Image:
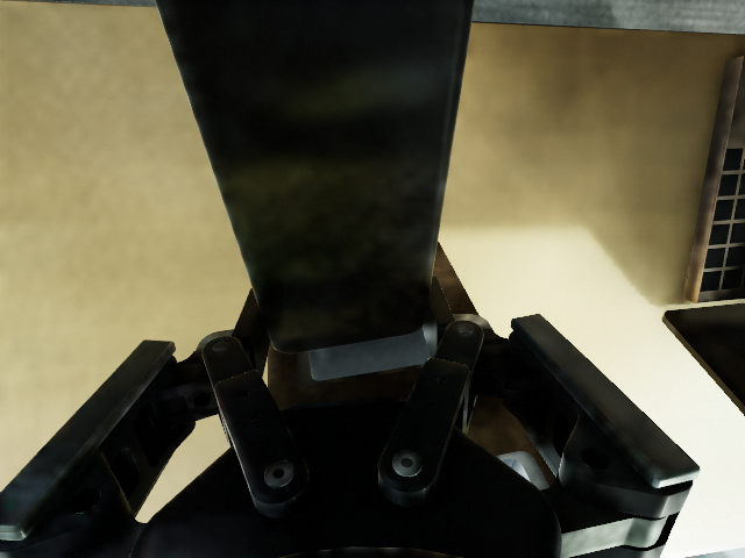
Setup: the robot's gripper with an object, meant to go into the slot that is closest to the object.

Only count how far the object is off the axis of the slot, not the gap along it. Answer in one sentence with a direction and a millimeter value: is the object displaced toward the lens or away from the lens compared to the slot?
It is displaced 6.6 mm away from the lens.

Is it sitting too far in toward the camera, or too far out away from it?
Too far out away from it

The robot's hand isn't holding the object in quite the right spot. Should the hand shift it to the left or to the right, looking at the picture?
It should shift it to the right.

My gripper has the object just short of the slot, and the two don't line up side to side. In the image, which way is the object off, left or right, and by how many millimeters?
Left, 16.8 mm

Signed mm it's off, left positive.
16.8 mm

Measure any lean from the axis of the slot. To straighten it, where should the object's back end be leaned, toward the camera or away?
It should be leaned away from the camera.

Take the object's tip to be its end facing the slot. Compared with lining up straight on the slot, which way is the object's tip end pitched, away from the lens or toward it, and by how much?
Away from the lens, 13.1°

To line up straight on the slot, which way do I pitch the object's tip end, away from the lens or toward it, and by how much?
Toward the lens, 13.1°
